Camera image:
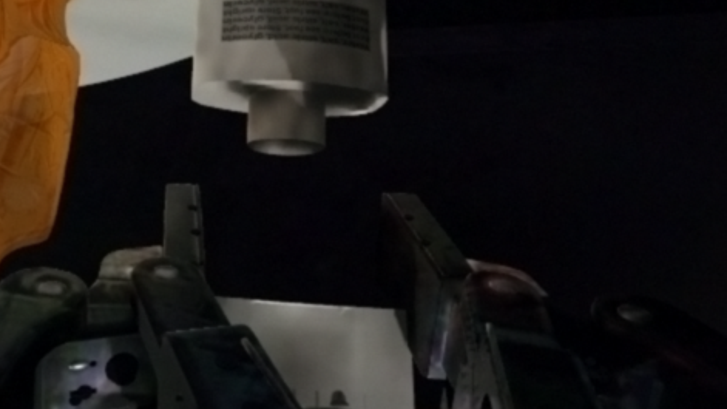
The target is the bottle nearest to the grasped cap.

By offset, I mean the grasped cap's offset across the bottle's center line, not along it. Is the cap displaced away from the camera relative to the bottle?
No

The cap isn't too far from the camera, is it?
No, it isn't.

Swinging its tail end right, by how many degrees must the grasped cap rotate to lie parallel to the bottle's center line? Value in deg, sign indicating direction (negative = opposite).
0

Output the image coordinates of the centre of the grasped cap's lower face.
(293, 301)

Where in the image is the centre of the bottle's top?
(285, 147)

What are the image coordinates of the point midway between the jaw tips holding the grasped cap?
(284, 226)

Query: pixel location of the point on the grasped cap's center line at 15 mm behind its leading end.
(292, 378)

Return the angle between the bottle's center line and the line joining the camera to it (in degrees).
78°

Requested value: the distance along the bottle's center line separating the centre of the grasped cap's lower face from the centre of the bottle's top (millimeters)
35 mm

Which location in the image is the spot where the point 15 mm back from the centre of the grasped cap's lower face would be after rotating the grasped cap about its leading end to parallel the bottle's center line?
(292, 378)

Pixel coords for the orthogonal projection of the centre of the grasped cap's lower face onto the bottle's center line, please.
(283, 301)

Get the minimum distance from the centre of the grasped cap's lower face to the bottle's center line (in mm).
10 mm
